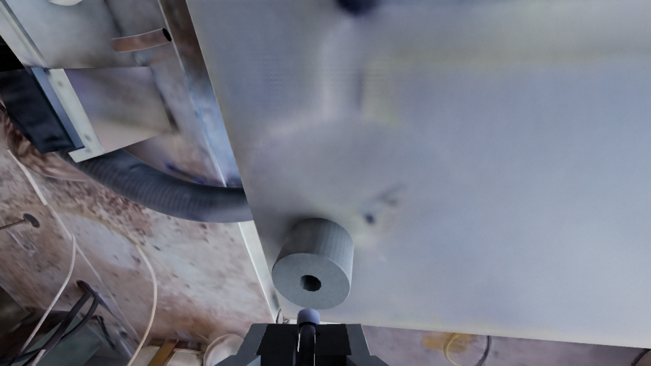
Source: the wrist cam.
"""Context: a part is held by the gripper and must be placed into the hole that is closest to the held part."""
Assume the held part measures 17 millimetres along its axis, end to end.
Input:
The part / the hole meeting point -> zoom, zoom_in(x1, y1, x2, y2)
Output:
zoom_in(240, 216, 390, 366)
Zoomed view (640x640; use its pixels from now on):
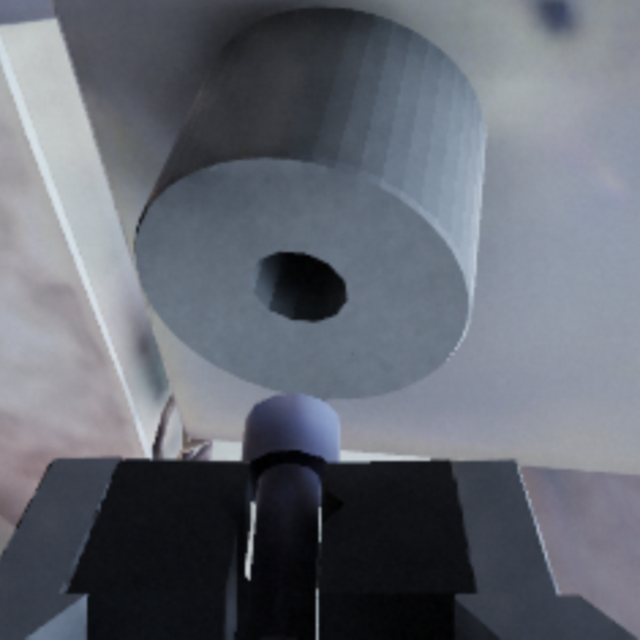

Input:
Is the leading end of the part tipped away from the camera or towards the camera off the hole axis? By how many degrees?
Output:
Away, 3°

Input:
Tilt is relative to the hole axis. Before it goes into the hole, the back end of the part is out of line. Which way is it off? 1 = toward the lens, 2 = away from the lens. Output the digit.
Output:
1

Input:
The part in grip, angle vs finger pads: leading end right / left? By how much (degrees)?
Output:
0°

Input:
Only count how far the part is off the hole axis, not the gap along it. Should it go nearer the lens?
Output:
No

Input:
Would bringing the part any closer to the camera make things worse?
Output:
Yes

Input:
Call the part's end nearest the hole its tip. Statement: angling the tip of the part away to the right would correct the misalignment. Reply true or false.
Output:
true

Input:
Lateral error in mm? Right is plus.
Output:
2.6 mm

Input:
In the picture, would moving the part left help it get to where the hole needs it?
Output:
Yes

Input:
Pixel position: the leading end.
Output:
[293, 425]

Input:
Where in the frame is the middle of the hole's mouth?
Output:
[298, 287]

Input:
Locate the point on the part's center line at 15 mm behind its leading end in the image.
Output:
[280, 626]

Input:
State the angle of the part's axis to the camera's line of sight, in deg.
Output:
55°

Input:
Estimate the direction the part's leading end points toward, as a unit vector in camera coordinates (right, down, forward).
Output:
[-0.01, -0.43, 0.90]

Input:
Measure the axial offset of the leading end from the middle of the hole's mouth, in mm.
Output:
15.4 mm

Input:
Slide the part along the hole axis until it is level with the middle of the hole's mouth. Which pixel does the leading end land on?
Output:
[328, 275]

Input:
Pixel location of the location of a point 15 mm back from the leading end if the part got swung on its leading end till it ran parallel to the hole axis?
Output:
[245, 626]
